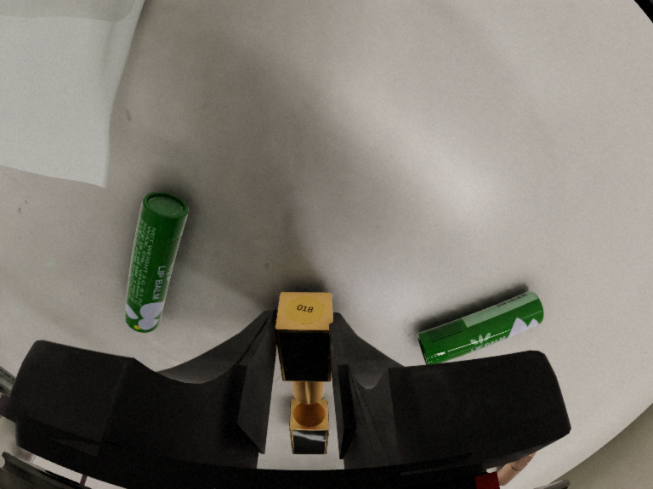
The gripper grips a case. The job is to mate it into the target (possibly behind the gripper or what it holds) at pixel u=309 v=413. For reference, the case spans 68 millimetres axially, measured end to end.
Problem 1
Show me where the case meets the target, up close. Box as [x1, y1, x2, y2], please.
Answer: [220, 290, 390, 460]
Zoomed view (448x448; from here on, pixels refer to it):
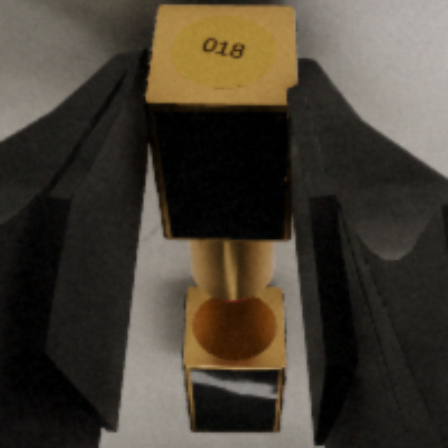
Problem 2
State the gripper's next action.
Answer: Swing the case's tail end 4 degrees away from the viewer, pivoting on its leading end. Then push it straight in.
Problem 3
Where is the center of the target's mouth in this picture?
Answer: [234, 325]
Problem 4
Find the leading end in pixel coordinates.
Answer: [233, 278]
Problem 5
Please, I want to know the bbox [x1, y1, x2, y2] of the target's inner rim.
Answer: [192, 292, 276, 360]
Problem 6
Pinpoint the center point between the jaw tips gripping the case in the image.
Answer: [225, 46]
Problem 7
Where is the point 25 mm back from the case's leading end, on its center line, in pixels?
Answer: [230, 211]
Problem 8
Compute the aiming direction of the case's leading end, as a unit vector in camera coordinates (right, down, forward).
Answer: [-0.02, 0.85, 0.53]
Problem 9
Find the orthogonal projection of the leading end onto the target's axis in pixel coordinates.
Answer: [234, 276]
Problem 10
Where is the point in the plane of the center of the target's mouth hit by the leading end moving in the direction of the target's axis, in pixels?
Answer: [233, 327]
